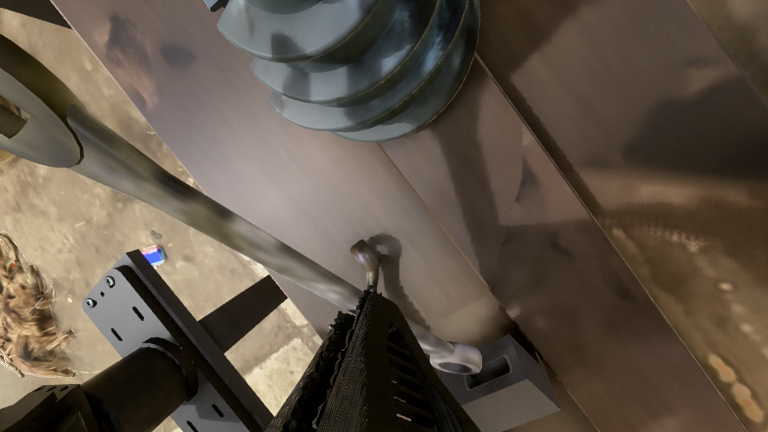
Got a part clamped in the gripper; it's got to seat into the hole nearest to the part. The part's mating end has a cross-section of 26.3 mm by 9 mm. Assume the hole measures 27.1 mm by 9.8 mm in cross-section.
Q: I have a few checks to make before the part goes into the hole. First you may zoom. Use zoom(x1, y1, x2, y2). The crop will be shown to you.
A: zoom(390, 282, 540, 432)
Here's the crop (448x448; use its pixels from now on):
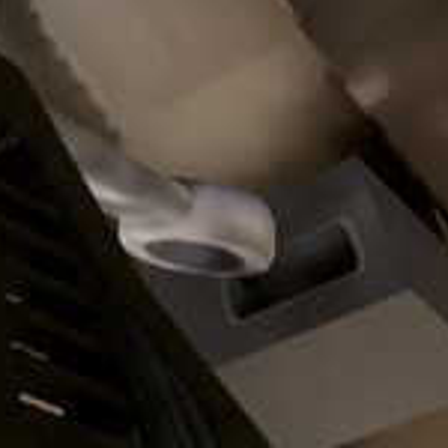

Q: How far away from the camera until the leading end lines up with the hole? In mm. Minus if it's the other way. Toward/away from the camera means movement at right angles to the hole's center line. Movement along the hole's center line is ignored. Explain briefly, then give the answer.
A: Leading end at (237, 252), hole at (289, 271)
Gap along the axis ≈ 15.5 mm
Pushed straight in, it lands at (282, 288)
Its miss has a component of 4.1 px closer to the camera
Scale that way ≈ 4.94 px/mm
Offset = 4.1 / 4.94 = 0.8 mm
Answer: 0.8

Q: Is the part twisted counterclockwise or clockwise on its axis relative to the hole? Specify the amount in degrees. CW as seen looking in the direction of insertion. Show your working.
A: Across its leading end, its midline runs from (237, 278) to (238, 226)
Matched to the hole, that would run from (245, 277) to (230, 228)
So it's rolled about 21° clockwise
Answer: 21 degrees clockwise

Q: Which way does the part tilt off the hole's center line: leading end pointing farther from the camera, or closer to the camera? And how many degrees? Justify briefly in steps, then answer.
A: If it were straight, the part would be seen about 39° from end-on
It's seen about 36° from end-on
Its back end leans 39 - 36 = 3° closer to the camera, so its leading end points farther from the camera
Answer: 3 degrees farther
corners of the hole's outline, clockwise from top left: (222, 273), (343, 218), (362, 268), (234, 323)
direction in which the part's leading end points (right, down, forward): [0.69, 0.55, 0.47]
